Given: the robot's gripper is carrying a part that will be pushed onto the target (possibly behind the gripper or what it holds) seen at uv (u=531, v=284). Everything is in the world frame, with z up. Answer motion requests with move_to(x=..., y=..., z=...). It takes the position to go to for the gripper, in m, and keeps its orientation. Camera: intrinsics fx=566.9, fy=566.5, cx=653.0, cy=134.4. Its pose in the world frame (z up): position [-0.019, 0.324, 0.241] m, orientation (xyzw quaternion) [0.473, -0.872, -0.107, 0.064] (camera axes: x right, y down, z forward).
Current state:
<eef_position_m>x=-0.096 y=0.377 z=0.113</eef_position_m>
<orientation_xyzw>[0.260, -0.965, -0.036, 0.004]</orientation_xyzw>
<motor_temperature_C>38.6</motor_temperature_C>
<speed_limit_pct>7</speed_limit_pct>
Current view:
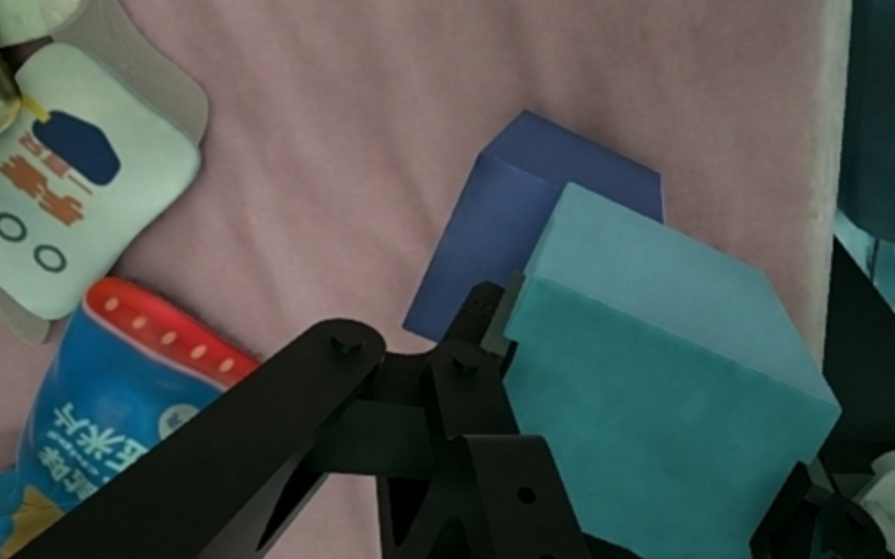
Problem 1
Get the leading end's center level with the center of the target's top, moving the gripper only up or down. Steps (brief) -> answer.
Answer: Now at x=-0.096 y=0.377 z=0.113
Move by x=0.000 y=0.000 z=-0.006
x: -0.096 + 0.000 = -0.096
y: 0.377 + 0.000 = 0.377
z: 0.113 - 0.006 = 0.107
=> move_to(x=-0.096, y=0.377, z=0.107)

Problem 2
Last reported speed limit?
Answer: 7%
